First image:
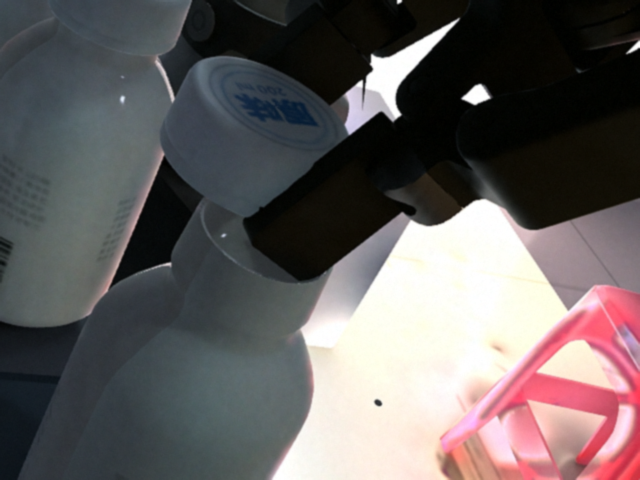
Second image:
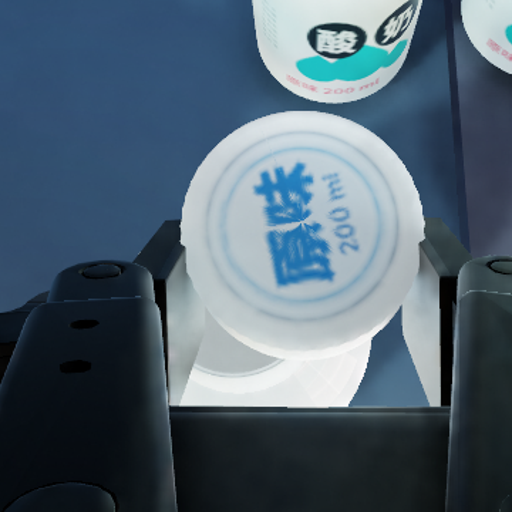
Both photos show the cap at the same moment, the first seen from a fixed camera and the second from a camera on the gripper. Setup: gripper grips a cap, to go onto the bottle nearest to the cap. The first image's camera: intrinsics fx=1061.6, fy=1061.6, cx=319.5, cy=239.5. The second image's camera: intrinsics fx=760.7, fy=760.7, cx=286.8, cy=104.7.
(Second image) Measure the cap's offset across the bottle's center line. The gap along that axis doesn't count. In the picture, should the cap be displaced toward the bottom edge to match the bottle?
Yes
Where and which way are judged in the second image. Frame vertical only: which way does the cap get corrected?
Toward the bottom
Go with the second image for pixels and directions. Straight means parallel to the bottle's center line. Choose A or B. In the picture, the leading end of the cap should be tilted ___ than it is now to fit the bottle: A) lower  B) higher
A
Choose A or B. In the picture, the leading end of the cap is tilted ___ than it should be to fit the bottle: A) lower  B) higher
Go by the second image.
B
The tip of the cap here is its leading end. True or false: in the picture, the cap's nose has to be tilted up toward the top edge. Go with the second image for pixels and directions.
False
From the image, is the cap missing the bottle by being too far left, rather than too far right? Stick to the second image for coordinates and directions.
No
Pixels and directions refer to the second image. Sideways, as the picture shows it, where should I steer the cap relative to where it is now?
Further left
